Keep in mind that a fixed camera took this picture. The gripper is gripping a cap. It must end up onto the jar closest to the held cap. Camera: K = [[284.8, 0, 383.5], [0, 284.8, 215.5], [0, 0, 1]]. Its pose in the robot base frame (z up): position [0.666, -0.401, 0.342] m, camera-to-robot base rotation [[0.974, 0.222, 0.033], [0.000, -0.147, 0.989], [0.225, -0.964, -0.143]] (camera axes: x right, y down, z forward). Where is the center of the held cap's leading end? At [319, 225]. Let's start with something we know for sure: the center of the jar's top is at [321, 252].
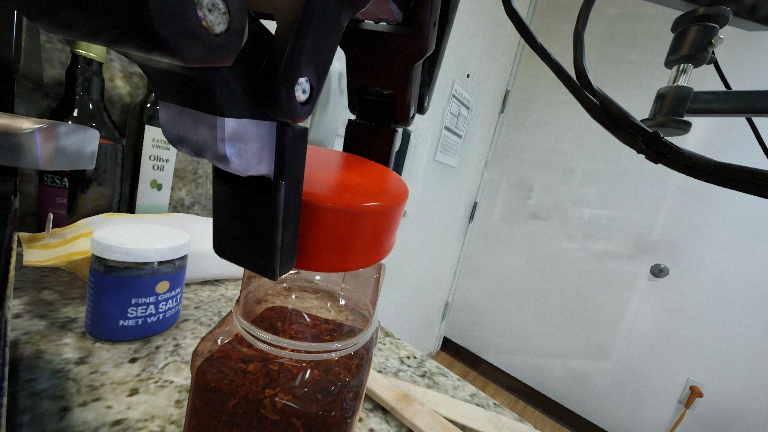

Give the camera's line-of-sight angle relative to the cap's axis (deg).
62°
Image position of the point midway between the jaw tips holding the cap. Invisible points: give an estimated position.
[318, 237]
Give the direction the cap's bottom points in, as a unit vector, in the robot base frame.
[-0.03, 0.26, -0.97]
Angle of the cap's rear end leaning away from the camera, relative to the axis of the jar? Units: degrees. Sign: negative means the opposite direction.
-15
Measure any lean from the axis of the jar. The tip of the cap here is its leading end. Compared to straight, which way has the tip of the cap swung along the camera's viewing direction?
Away from the camera
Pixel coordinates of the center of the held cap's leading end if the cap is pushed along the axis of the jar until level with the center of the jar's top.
[314, 253]
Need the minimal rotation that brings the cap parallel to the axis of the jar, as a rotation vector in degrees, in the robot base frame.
[-15, -2, 0]
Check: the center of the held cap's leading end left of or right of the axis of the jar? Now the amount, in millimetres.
Left, 2.4 mm
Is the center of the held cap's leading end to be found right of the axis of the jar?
No
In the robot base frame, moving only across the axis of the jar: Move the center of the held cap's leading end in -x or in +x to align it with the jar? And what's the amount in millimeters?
+x, 2.0 mm
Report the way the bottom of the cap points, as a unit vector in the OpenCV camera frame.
[-0.24, 0.89, 0.39]
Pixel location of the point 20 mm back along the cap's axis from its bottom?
[329, 172]
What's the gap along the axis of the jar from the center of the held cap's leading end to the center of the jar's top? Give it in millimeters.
10.9 mm
